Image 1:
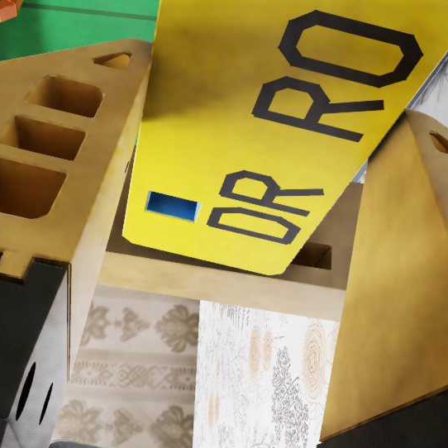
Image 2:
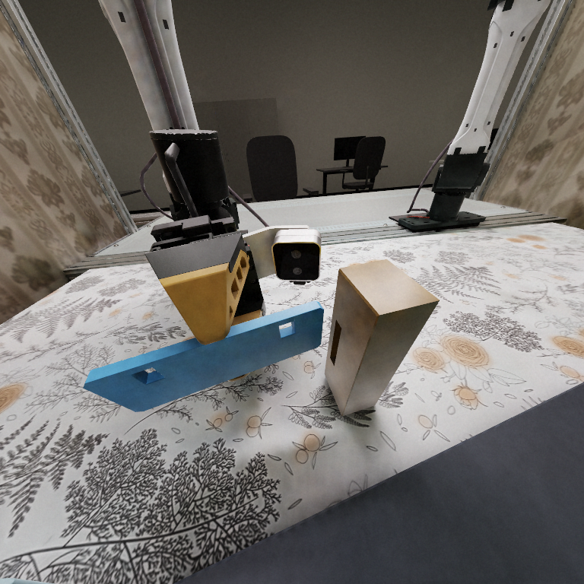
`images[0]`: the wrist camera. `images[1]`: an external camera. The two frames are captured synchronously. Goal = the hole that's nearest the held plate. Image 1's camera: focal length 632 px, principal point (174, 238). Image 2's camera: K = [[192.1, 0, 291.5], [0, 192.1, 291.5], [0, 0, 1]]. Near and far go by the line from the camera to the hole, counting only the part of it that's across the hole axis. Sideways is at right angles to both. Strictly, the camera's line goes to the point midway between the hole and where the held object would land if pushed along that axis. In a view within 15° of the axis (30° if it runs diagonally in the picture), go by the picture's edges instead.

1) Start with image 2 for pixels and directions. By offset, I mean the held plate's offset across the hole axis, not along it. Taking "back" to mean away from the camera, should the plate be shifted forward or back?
back
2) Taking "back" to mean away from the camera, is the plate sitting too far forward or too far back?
too far forward
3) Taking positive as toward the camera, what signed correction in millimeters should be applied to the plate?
-9 mm
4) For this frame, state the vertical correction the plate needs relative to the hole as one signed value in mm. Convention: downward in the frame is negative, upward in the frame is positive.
-16 mm
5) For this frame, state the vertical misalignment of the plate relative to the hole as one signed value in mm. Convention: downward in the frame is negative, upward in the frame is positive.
+16 mm
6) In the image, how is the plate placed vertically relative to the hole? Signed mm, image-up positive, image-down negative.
+16 mm
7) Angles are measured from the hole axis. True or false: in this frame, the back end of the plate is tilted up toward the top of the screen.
False
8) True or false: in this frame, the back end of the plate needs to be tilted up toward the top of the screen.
True
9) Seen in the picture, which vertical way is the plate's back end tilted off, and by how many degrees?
Down, 5.0°
